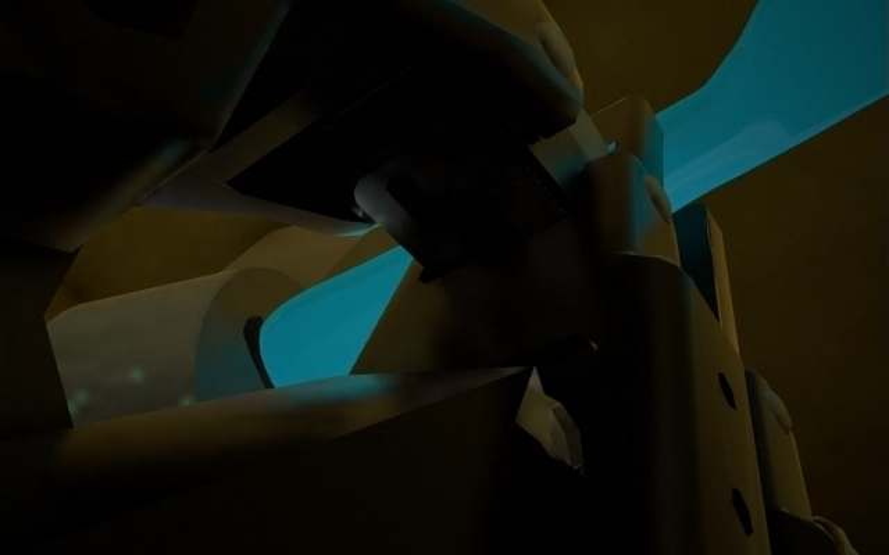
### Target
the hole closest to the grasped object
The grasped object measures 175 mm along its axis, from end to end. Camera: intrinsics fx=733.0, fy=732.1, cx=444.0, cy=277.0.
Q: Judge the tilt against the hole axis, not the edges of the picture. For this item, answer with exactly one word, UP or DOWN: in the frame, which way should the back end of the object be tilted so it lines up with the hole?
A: DOWN

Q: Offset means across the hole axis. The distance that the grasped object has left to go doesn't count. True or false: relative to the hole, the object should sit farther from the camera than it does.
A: True

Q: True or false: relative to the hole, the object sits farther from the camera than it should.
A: False

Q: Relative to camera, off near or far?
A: Near
